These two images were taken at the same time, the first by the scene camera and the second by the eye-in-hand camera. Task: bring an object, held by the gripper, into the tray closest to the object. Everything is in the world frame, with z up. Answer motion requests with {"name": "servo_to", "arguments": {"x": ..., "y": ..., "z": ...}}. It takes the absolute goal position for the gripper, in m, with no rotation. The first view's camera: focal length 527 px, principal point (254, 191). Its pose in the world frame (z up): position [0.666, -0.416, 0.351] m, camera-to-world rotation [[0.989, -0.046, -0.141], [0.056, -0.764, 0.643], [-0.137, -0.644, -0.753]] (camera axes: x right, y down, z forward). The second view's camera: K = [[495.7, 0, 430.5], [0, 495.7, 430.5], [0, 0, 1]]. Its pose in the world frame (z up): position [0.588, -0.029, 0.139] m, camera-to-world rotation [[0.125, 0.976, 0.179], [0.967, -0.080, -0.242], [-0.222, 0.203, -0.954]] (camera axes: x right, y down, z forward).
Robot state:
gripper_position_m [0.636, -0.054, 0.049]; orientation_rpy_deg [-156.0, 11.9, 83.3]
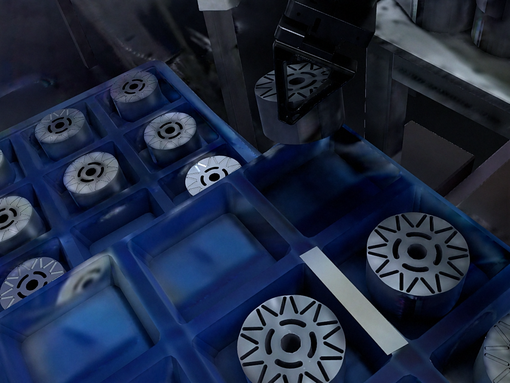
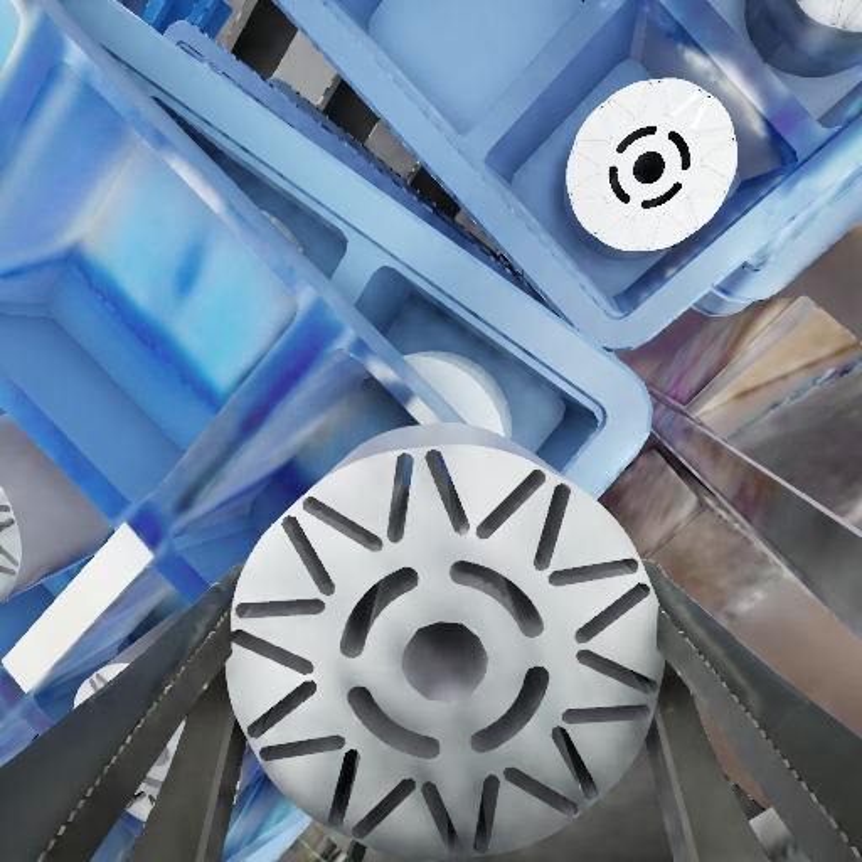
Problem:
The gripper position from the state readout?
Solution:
[0.636, -0.054, 0.049]
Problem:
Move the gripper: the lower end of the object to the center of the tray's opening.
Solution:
{"name": "servo_to", "arguments": {"x": 0.649, "y": -0.090, "z": 0.020}}
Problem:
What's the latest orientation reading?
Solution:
[-156.0, 11.9, 83.3]
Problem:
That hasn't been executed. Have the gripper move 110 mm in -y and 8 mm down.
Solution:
{"name": "servo_to", "arguments": {"x": 0.636, "y": -0.164, "z": 0.041}}
